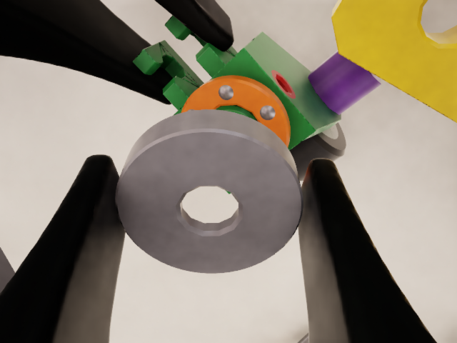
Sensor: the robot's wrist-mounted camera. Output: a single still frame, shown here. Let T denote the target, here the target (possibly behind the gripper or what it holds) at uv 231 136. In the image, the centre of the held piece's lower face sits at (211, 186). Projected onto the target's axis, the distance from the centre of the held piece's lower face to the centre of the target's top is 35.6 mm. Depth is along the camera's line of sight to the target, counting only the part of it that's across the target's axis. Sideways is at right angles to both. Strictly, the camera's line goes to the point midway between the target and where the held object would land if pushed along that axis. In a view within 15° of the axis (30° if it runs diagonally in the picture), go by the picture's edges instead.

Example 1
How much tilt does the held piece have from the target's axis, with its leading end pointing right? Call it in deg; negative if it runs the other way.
-16
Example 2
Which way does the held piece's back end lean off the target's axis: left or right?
Right
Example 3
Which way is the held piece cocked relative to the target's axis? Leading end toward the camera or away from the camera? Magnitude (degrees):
0 deg
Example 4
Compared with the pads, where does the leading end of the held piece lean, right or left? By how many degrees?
0 deg
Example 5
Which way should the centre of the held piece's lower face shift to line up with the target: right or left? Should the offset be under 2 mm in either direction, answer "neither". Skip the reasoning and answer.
Left
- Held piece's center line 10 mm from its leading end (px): (209, 210)
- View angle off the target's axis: 26 deg
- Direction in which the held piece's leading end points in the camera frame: [0.00, -0.57, 0.82]
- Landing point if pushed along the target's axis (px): (239, 137)
